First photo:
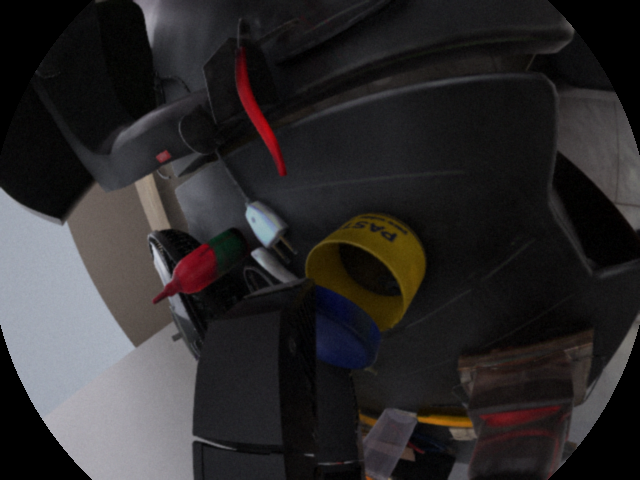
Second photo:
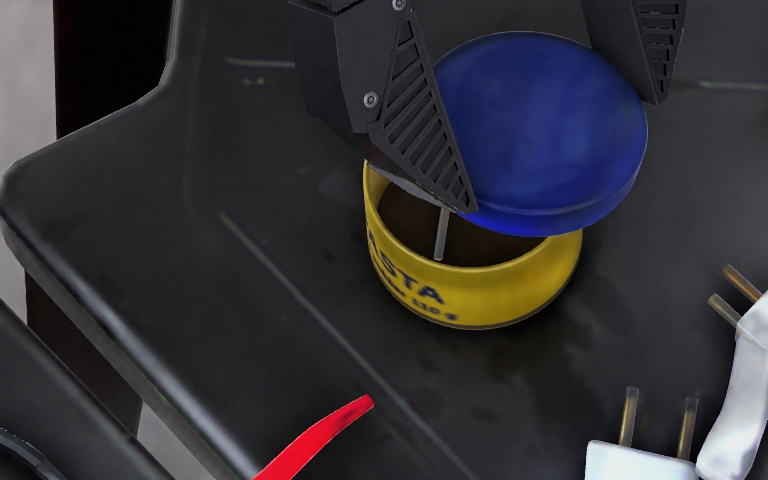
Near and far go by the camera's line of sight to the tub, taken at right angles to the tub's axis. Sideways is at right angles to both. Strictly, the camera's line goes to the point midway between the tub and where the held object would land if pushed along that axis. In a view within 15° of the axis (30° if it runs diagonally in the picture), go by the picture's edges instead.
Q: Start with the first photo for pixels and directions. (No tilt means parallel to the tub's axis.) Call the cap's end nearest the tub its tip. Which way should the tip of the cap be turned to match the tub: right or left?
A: Right

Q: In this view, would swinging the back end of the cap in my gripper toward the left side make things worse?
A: No

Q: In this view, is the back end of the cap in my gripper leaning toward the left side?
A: No

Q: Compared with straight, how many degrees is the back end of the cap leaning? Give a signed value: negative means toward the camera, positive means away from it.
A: +5°

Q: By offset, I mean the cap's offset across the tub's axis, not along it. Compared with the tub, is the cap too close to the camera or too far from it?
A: Too far
